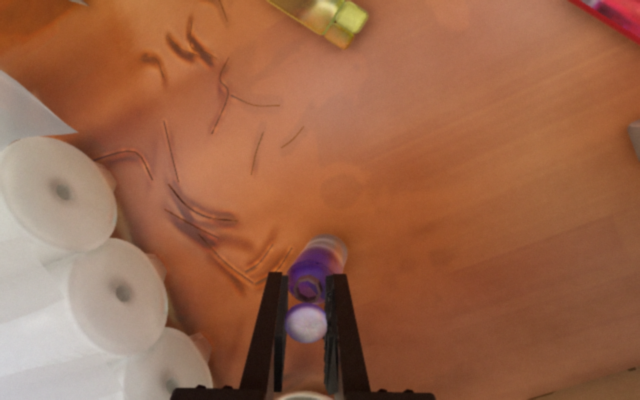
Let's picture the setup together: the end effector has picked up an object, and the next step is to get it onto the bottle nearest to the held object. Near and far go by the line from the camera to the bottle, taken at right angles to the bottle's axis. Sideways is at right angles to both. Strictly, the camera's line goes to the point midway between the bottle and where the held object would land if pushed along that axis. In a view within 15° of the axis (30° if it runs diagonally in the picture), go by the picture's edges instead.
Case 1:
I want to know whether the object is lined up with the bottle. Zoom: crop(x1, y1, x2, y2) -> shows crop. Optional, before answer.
crop(280, 260, 380, 360)
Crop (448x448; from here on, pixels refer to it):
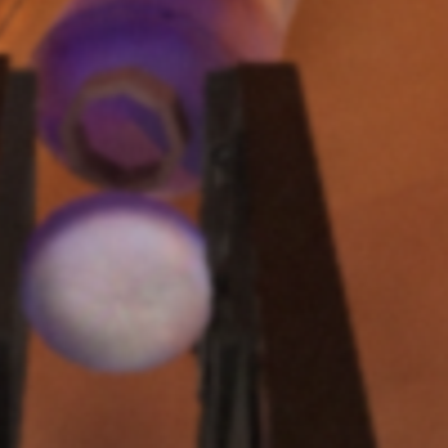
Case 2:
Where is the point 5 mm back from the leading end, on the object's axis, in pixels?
(118, 289)
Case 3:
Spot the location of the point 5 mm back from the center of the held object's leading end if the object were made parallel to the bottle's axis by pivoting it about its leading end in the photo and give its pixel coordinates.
(106, 290)
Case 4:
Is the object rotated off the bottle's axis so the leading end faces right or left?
left
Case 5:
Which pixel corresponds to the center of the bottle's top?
(120, 140)
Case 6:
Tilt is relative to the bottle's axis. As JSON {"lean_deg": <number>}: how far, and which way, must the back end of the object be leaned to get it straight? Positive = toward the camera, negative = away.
{"lean_deg": -5.9}
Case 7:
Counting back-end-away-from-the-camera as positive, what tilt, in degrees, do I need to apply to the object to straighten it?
5.9 degrees
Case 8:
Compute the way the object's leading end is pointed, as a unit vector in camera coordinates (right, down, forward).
[-0.02, -0.25, 0.97]
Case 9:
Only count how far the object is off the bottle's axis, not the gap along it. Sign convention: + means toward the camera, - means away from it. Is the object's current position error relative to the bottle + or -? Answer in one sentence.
The error is -.
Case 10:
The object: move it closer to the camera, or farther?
Closer
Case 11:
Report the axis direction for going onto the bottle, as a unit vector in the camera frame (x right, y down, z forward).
[0.19, -0.26, 0.95]
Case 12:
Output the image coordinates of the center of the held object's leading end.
(118, 262)
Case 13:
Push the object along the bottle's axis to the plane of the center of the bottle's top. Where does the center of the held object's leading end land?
(158, 169)
